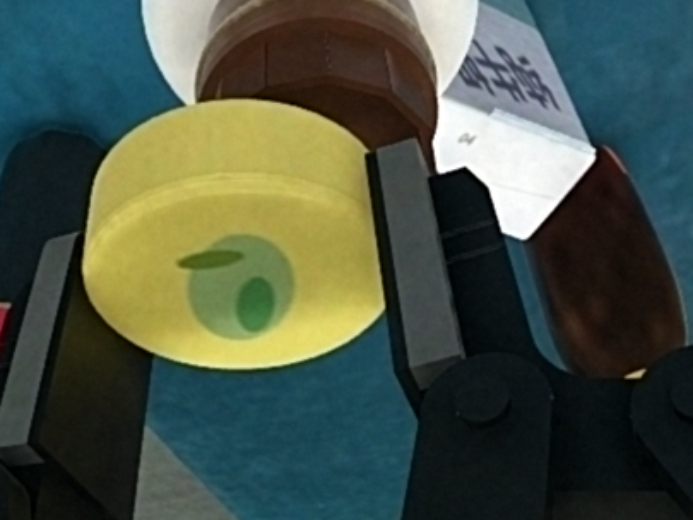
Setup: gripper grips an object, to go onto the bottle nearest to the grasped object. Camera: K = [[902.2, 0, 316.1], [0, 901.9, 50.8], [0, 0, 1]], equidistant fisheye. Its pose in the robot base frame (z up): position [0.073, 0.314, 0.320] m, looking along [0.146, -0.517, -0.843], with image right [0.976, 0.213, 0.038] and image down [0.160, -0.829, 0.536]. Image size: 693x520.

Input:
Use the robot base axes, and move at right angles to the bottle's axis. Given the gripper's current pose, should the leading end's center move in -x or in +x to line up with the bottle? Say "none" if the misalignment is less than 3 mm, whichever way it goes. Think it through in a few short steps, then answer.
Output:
Move right ≈ 11.6 mm, along [0.98, 0.20, 0.00]
Move away from the camera ≈ 2.1 mm, along [0.20, -0.98, 0.00]
x: 11.6 × 0.98 + 2.1 × 0.2 = 11.8 mm
Final answer: +x

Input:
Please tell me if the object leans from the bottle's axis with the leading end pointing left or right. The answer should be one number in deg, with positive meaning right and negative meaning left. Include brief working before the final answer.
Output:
Leading end at (239, 203)
10 mm back along its center line: (240, 260)
If it were straight, that would be at (237, 255)
The difference has a component of 2.7 px right
At about 7.75 px/mm, that's 2.7 / 7.75 = 0.3 mm
Its rear end leans asin(0.3 / 10) = 2° that way, so its leading end points left
Final answer: -2

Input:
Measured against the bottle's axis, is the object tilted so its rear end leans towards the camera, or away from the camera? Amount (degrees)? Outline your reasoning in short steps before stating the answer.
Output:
If it were straight, the object would be seen about 42° from end-on
It's seen about 48° from end-on
Its rear end leans 48 - 42 = 6° away from the camera, so its leading end points towards the camera
Final answer: away, 6°

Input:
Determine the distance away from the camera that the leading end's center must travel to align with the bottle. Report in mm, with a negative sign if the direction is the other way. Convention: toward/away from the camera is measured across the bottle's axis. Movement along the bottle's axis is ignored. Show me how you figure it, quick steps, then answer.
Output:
Leading end at (239, 203), bottle at (321, 172)
Gap along the axis ≈ 8.9 mm
Pushed straight on, it lands at (241, 162)
Its miss has a component of 11.0 px towards the camera
Scale that way ≈ 5.28 px/mm
Offset = 11.0 / 5.28 = 2.1 mm
Final answer: 2.1

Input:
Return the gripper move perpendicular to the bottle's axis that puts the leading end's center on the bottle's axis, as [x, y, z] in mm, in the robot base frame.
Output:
[11.8, 0.3, 0.0]

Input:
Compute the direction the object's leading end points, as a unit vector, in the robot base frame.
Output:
[-0.06, 0.10, -0.99]
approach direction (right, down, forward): [-0.04, -0.54, 0.84]
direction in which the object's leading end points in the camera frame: [-0.07, -0.62, 0.78]
